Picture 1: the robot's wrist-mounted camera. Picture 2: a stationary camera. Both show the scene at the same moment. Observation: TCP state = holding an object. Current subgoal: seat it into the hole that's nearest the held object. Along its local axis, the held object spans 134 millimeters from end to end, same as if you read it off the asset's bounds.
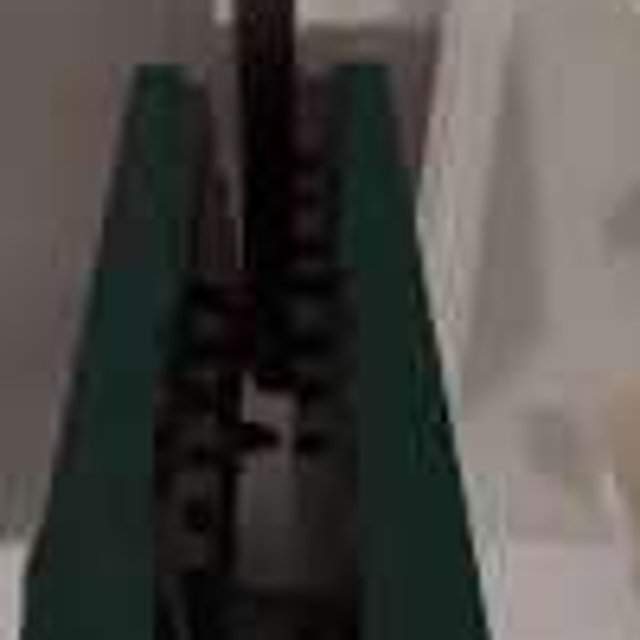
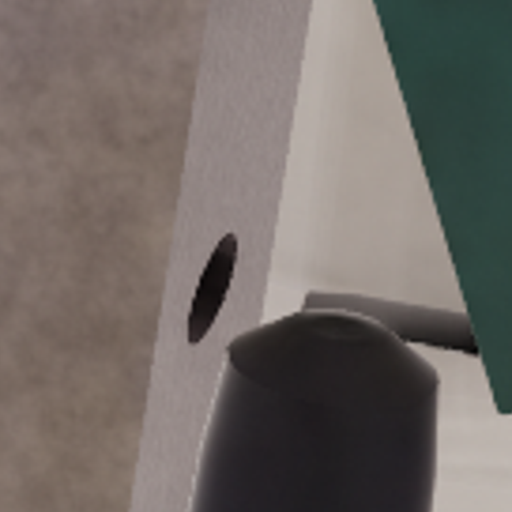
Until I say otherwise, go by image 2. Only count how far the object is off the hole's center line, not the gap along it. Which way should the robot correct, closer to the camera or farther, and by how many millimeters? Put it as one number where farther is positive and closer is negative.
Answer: +5 mm
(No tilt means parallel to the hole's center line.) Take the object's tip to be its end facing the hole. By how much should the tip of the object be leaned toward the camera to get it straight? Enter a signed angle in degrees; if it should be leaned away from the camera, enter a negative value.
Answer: -6°
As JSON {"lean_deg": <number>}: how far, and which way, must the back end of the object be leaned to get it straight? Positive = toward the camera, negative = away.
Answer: {"lean_deg": 6}
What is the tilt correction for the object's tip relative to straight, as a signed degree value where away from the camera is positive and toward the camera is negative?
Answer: +6°
